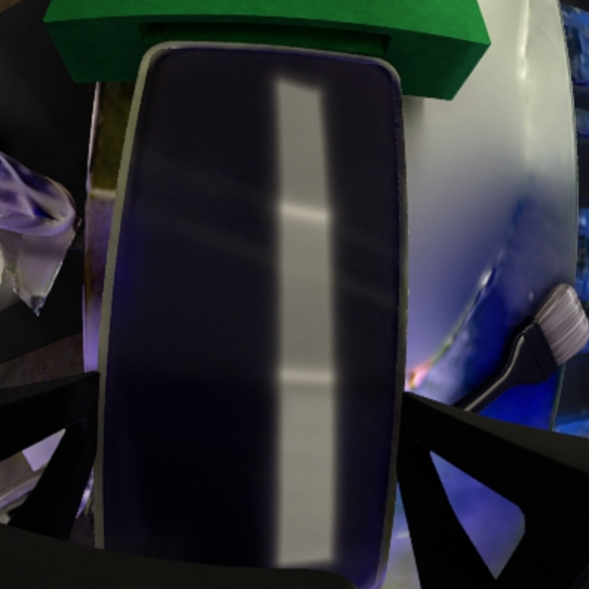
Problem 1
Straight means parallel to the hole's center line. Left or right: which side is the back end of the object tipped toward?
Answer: Left
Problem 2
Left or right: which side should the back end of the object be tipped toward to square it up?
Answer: Right
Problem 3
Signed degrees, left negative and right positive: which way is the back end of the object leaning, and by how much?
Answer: -1.7°
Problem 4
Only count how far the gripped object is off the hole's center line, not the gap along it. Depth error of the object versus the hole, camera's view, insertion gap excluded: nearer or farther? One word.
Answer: farther
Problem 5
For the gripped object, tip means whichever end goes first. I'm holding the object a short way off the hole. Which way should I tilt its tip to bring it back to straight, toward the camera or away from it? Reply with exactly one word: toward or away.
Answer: away
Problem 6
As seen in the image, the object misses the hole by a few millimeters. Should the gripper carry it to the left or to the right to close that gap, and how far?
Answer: To the left, 2.7 mm
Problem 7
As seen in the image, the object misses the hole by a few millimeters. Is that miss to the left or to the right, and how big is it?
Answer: To the right, 2.7 mm
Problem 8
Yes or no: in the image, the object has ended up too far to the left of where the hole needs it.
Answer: No
